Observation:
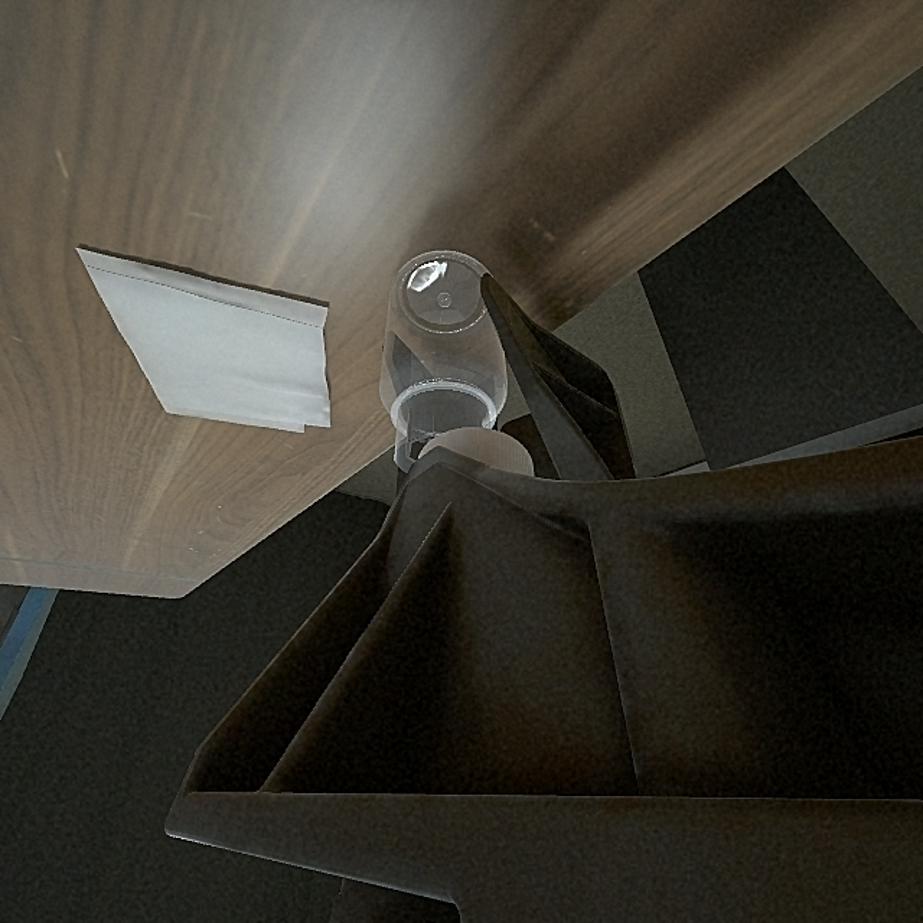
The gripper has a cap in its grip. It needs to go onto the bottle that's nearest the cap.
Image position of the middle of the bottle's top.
(443, 453)

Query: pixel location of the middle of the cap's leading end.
(474, 471)

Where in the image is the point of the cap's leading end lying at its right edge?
(532, 473)

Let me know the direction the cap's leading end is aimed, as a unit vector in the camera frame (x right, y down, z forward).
[0.06, -0.70, 0.71]

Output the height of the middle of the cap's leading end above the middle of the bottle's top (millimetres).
7 mm

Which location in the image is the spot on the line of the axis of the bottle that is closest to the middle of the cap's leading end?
(443, 472)

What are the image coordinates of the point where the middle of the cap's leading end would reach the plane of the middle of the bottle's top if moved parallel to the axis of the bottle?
(473, 452)

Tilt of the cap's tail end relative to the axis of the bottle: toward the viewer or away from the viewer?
Toward

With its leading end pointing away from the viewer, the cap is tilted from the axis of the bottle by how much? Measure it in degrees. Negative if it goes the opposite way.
16.4

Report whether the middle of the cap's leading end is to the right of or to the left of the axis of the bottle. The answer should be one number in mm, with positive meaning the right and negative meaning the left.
10

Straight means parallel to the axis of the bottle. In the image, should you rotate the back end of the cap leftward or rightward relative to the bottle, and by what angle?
Rightward, 4.2°

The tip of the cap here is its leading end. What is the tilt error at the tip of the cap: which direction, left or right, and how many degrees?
Right, 4.2°
